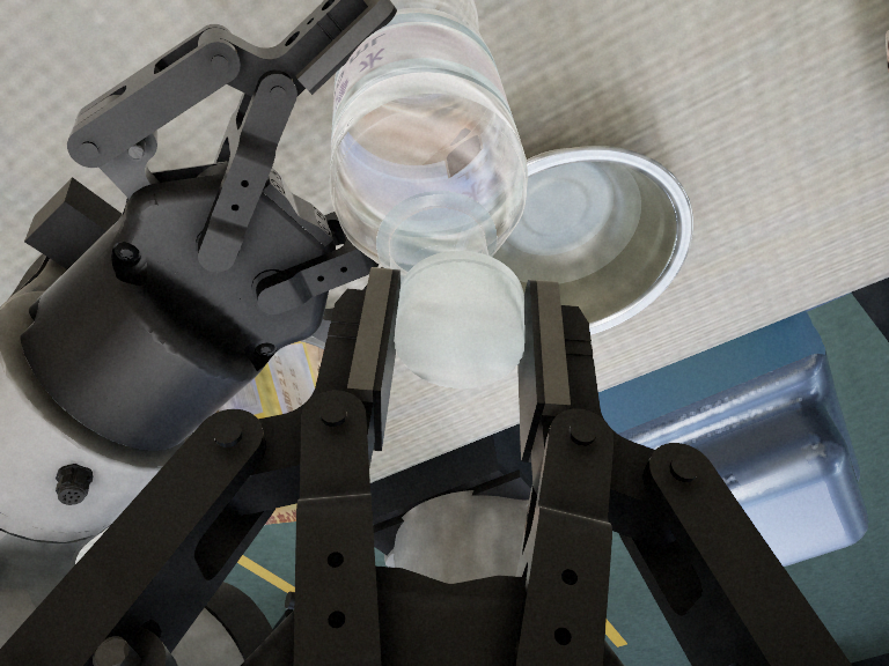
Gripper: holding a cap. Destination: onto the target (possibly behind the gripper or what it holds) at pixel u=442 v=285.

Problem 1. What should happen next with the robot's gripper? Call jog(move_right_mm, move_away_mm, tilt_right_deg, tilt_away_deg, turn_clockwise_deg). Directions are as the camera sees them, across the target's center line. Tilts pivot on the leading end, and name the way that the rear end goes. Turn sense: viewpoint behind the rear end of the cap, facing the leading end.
jog(-3.9, -2.7, 9, 1, 0)
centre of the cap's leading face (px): [461, 300]
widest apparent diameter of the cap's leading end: 125 px
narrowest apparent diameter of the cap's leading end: 94 px
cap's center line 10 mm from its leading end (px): [459, 329]
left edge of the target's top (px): [391, 293]
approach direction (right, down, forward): [-0.09, -0.71, 0.70]
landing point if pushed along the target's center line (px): [459, 290]
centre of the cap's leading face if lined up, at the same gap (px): [443, 294]
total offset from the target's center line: 5 mm
